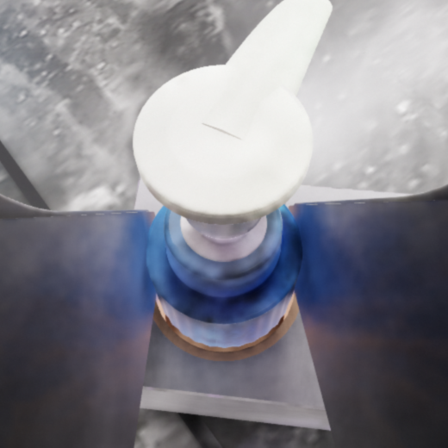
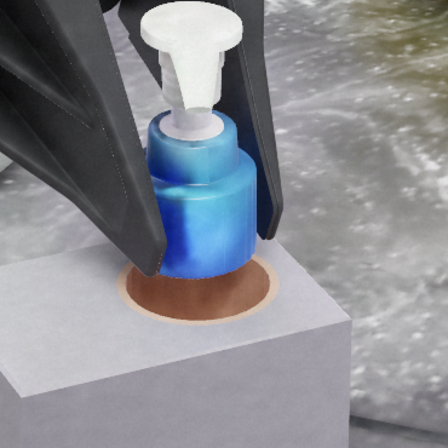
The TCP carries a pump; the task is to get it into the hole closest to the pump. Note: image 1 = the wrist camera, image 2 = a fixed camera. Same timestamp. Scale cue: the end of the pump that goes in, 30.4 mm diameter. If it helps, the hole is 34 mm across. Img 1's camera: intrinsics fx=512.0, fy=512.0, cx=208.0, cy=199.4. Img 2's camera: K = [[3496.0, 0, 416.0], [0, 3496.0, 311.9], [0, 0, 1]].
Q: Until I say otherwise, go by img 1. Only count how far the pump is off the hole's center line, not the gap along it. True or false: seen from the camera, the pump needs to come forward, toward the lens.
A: False
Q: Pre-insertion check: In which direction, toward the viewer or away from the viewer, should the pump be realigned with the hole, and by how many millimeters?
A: Away from the viewer, 3 mm
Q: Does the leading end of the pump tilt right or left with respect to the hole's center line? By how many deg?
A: 0°
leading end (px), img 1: [225, 280]
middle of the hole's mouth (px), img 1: [224, 280]
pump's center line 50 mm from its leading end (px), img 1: [223, 161]
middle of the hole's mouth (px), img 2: [197, 283]
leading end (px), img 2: [191, 247]
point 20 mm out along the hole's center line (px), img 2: [198, 208]
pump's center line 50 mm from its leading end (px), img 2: [192, 54]
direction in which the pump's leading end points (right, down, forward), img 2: [-0.04, 0.86, 0.51]
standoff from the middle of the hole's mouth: 8 mm
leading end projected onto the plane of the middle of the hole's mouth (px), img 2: [191, 277]
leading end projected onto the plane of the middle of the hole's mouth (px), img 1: [224, 291]
